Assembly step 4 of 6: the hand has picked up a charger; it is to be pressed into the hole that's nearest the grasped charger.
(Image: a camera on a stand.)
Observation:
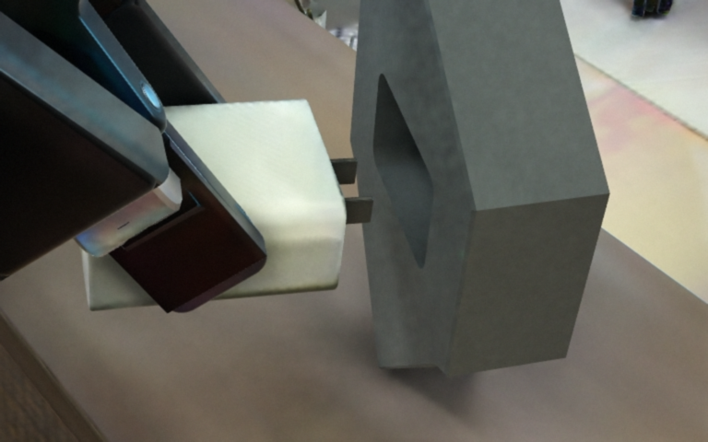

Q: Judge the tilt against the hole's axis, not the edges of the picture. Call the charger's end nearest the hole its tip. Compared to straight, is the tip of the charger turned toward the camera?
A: No
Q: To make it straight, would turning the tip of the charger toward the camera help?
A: Yes
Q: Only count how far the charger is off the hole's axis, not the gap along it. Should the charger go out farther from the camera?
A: No
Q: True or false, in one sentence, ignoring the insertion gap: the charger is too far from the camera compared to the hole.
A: True, it is too far from the camera.
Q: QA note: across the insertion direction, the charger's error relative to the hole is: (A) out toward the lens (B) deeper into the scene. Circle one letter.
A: B
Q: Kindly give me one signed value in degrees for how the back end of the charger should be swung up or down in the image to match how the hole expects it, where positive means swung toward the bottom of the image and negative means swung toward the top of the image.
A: +3°
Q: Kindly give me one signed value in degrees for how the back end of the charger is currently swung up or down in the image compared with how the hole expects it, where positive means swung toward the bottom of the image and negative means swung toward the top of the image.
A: -3°
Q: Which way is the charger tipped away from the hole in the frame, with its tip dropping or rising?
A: dropping
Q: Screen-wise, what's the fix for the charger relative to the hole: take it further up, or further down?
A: Take it further up on the screen.
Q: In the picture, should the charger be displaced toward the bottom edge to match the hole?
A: No
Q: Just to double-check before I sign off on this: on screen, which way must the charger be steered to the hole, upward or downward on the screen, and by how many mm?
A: Upward, 3.2 mm
